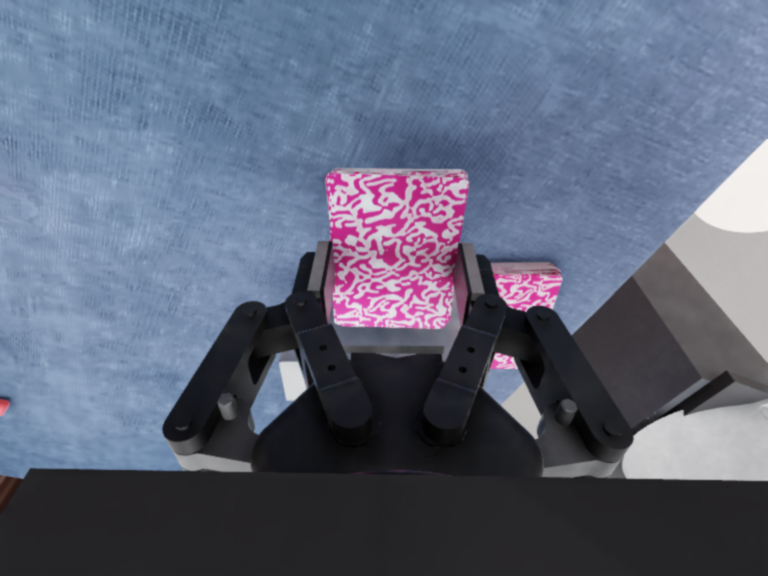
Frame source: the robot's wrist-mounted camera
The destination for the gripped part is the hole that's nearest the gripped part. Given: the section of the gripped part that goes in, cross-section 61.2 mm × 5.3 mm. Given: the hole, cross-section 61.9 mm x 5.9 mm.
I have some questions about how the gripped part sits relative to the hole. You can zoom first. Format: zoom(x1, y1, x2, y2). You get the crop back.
zoom(250, 140, 540, 430)
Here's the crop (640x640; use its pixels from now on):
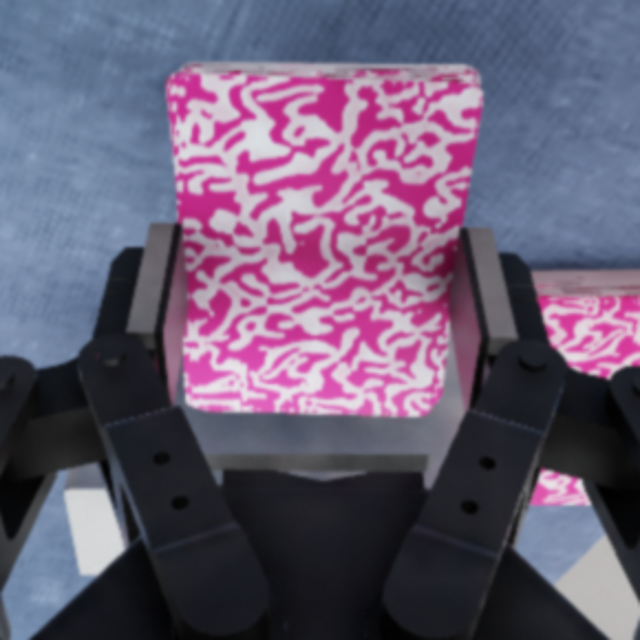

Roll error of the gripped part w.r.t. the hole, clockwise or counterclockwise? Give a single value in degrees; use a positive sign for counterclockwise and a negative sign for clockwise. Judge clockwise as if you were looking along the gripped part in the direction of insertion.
-1.1
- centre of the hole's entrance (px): [312, 462]
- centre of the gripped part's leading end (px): [314, 408]
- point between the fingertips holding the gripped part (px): [319, 267]
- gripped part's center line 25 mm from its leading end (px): [316, 330]
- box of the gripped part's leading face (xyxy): [198, 400, 431, 417]
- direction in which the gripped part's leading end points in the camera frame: [-0.01, 0.76, 0.65]
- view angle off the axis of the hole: 42.5 degrees
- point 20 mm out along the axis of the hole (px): [315, 406]
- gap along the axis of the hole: 19.7 mm
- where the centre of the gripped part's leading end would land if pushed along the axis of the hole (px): [312, 464]
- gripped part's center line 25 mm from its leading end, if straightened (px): [317, 329]
